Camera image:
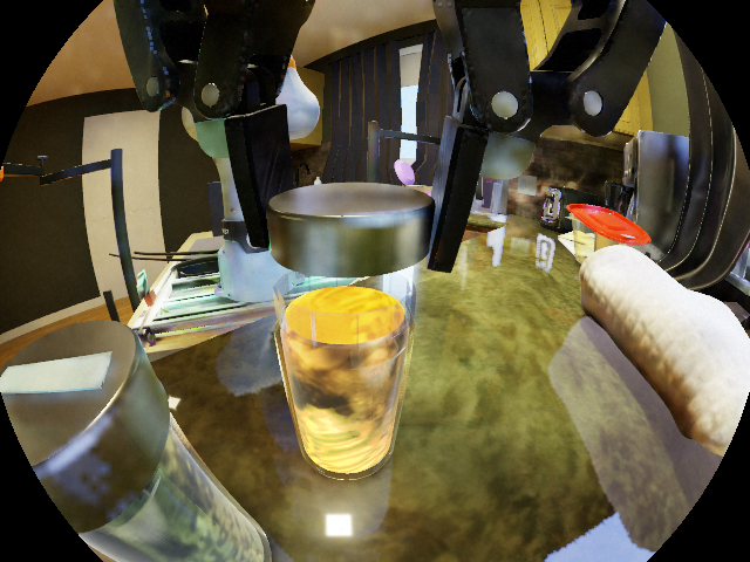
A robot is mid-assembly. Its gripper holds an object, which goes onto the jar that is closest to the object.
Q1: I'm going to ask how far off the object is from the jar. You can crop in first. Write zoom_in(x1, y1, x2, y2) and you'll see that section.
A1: zoom_in(200, 100, 440, 340)
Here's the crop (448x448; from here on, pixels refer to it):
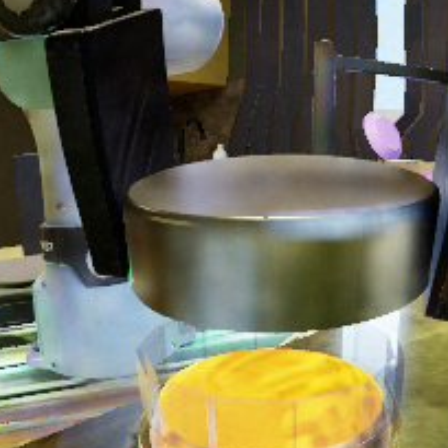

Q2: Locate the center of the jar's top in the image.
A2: x=269, y=339

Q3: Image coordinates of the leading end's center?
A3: x=280, y=260

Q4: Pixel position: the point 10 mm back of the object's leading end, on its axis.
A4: x=280, y=195

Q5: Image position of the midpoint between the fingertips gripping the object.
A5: x=280, y=271

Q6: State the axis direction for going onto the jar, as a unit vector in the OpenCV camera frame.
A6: [-0.03, 0.94, 0.35]

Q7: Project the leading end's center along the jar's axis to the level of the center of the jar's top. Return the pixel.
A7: x=280, y=329

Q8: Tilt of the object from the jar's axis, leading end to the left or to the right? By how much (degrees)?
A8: Right, 1°

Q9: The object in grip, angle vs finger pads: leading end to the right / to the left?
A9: Right

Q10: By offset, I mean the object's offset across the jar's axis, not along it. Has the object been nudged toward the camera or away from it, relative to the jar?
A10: Away from it

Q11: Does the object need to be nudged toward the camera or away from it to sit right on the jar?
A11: Toward it

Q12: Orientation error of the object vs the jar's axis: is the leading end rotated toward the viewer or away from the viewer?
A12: Away

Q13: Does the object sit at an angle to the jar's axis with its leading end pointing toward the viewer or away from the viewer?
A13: Away

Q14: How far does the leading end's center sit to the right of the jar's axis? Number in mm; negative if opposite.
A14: 1.6
